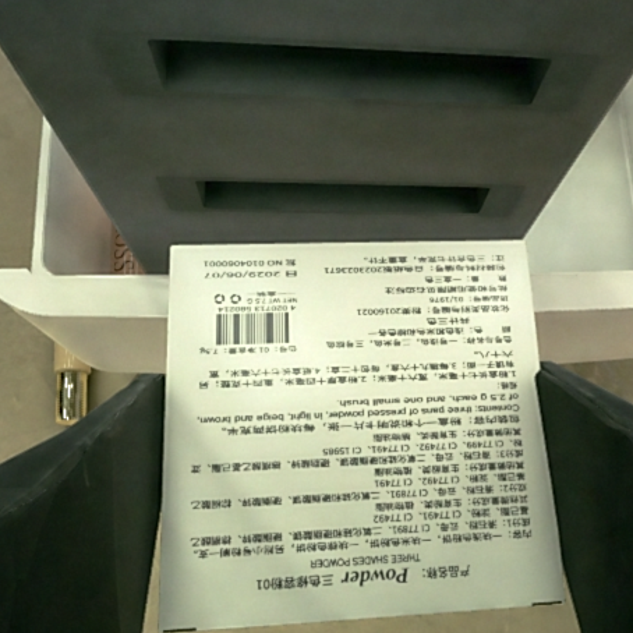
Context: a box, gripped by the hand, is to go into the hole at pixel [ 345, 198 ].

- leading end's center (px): (352, 255)
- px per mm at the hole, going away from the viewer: 1.7
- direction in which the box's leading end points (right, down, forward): [-0.06, -0.96, 0.27]
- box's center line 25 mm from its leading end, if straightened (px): (355, 361)
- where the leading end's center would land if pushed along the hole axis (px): (350, 141)
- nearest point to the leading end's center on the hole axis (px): (347, 297)
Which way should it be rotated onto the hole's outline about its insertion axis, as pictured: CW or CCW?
CW
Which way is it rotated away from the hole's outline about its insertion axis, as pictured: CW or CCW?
CCW
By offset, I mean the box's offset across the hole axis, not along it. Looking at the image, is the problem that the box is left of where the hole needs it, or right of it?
It's right of it.
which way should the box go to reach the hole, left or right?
left
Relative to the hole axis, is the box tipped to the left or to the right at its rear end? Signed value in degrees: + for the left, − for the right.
-1.0
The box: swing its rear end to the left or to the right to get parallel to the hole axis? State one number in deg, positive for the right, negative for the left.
-1.0
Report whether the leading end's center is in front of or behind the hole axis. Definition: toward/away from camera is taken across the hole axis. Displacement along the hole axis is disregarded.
in front
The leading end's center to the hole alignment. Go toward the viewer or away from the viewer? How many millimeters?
29 mm away
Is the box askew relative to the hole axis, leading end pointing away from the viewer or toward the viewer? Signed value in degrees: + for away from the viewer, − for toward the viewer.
0.6
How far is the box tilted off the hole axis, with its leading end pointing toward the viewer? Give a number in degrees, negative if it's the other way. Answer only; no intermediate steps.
-0.6
